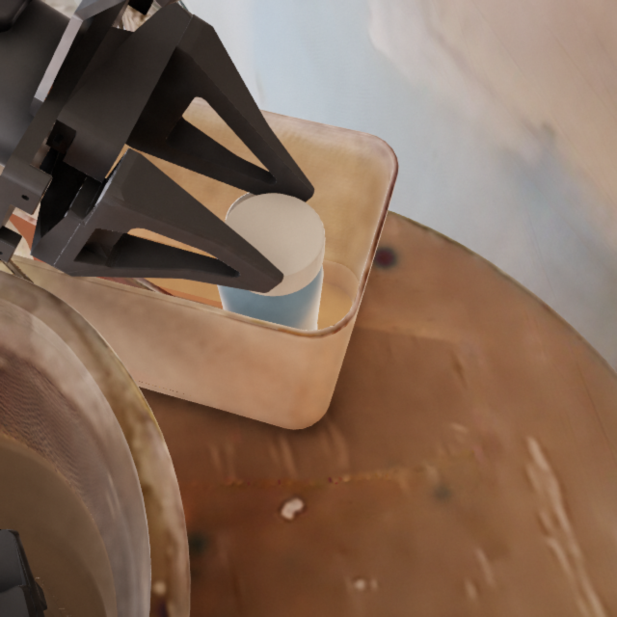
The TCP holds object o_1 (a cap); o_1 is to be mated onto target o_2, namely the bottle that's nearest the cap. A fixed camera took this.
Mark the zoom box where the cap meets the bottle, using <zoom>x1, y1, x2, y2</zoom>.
<zoom>140, 180, 350, 390</zoom>
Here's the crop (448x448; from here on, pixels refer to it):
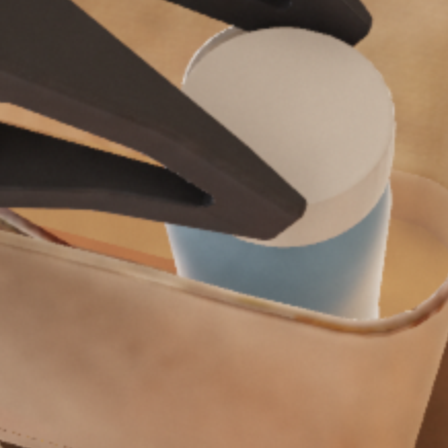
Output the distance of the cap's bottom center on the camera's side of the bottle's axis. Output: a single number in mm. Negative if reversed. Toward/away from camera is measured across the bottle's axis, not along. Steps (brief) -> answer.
Bottom at x=285, y=155, bottle at x=270, y=86
Gap along the axis ≈ 1.0 mm
Pushed straight on, it lands at x=285, y=158
Its miss has a component of 73.0 px closer to the camera
Scale that way ≈ 4.21 px/mm
Offset = 73.0 / 4.21 = 17.3 mm
Final answer: +17.3
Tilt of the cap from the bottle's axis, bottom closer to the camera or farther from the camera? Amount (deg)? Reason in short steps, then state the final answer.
If it were straight, the cap would be seen about 35° from end-on
It's seen about 34° from end-on
Its rear end leans 35 - 34 = 1° closer to the camera, so its bottom points farther from the camera
Final answer: farther, 1 degree
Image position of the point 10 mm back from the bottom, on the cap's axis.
x=284, y=125
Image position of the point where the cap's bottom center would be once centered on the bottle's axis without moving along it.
x=269, y=83
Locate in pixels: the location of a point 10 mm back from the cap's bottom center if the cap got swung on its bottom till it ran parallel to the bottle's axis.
x=283, y=124
